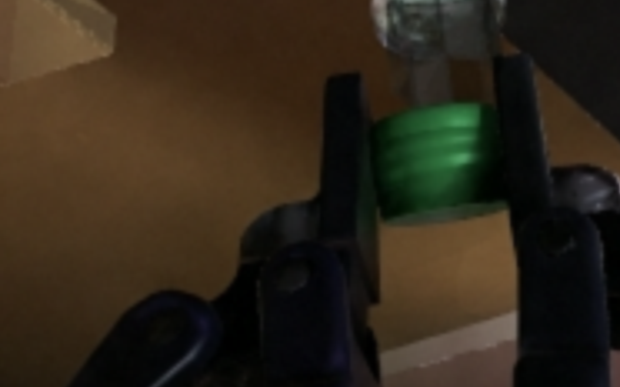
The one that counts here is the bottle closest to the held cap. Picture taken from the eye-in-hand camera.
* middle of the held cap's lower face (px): [437, 119]
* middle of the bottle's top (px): [449, 84]
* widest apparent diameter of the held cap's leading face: 140 px
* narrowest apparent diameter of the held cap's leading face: 31 px
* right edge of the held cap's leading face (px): [508, 110]
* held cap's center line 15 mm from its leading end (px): [448, 201]
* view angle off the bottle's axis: 59°
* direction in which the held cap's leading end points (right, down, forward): [-0.15, -0.98, 0.16]
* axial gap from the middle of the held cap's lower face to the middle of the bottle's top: 7 mm
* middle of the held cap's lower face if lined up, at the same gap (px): [454, 117]
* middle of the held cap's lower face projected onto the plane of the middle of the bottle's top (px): [433, 86]
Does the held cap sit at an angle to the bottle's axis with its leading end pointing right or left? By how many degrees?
0°
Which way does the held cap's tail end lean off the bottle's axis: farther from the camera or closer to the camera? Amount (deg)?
farther, 17°
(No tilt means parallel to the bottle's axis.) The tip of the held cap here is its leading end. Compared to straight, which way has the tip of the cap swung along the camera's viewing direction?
Toward the camera
